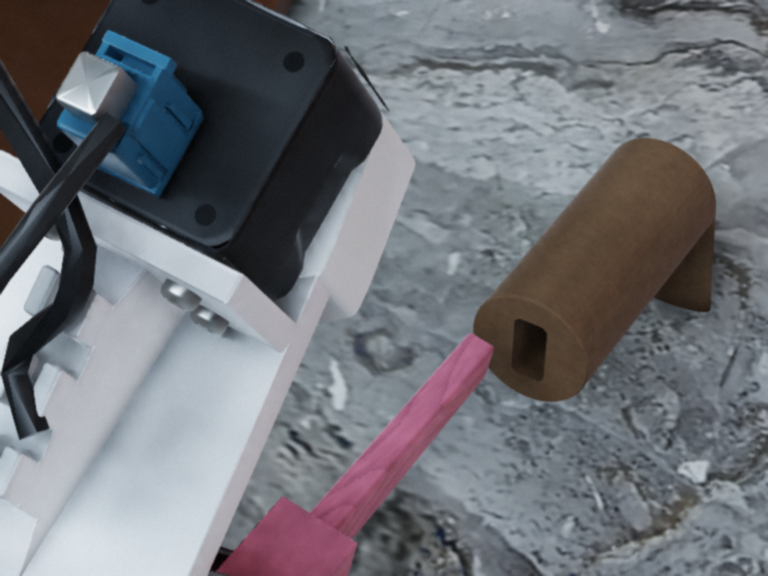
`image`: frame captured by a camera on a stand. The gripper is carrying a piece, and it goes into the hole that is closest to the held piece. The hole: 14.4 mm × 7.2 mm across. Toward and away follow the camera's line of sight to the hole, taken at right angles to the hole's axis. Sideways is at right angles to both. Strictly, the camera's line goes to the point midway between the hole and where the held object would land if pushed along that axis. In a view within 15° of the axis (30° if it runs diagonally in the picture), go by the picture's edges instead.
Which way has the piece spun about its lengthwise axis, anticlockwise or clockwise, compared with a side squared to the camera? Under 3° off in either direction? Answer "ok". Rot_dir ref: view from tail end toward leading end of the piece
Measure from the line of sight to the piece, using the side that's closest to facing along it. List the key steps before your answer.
Across its leading end, its midline runs from (465,345) to (491,360)
Square to the camera, that would run from (466,343) to (490,363)
So it's rolled about 14° anticlockwise
Answer: anticlockwise
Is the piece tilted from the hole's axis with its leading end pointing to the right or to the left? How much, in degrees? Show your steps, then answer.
Leading end at (478,353)
50 mm back along its center line: (341,514)
If it were straight, that would be at (342,514)
The difference has a component of 0.7 px to the left
At about 5.56 px/mm, that's 0.7 / 5.56 = 0.1 mm
Its tail end leans asin(0.1 / 50) = 0° that way
Answer: 0°
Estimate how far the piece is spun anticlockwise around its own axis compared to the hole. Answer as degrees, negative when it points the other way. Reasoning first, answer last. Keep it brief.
Across its leading end, its midline runs from (465,345) to (491,360)
Matched to the hole, that would run from (465,347) to (491,358)
So it's rolled about 12° clockwise
Answer: -12
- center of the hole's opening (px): (529,350)
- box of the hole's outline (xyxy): [511, 316, 547, 383]
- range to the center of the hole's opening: 45.2 cm
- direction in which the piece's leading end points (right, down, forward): [0.52, -0.56, 0.64]
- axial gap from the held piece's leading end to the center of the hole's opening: 8.6 mm
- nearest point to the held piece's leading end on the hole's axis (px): (507,376)
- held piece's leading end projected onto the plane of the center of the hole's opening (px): (500,327)
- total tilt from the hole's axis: 0°
